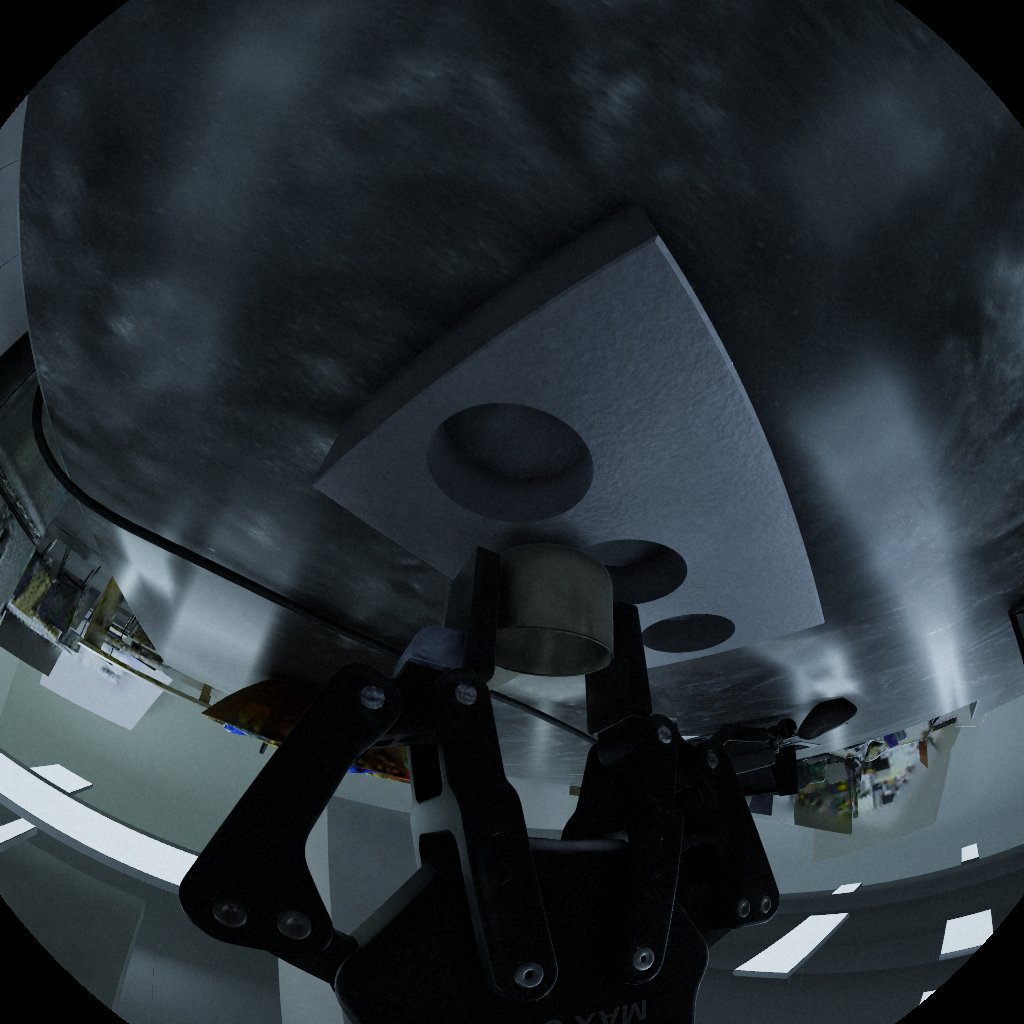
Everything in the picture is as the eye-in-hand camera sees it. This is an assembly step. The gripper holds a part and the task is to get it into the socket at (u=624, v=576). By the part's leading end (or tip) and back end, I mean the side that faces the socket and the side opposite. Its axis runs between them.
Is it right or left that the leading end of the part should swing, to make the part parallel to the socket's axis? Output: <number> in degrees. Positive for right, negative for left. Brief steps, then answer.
Leading end at (548, 572)
20 mm back along its center line: (542, 631)
If it were straight, that would be at (543, 631)
The difference has a component of 0.3 px left
At about 3.43 px/mm, that's 0.3 / 3.43 = 0.1 mm
Its back end leans asin(0.1 / 20) = 0° that way
Answer: 0

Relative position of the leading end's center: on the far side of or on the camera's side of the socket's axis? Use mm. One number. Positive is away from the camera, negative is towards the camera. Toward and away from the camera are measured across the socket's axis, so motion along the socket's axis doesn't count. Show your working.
Leading end at (548, 572), socket at (624, 576)
Gap along the axis ≈ 4.2 mm
Pushed straight in, it lands at (549, 561)
Its miss has a component of 13.5 px towards the camera
Scale that way ≈ 1.63 px/mm
Offset = 13.5 / 1.63 = 8.3 mm
Answer: -8.3

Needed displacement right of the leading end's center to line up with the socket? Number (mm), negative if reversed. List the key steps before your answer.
Leading end at (548, 572), socket at (624, 576)
Gap along the axis ≈ 4.2 mm
Pushed straight in, it lands at (549, 561)
Its miss has a component of 76.0 px left
Scale that way ≈ 3.08 px/mm
Offset = 76.0 / 3.08 = 24.7 mm
Answer: 24.7

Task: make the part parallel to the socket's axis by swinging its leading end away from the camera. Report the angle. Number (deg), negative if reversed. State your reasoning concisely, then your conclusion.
If it were straight, the part would be seen about 59° from end-on
It's seen about 60° from end-on
Its back end leans 60 - 59 = 1° away from the camera, so its leading end points towards the camera
Answer: 1
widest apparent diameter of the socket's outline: 126 px
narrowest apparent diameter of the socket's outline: 65 px
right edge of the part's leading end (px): (606, 574)
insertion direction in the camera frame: [0.12, -0.78, 0.62]
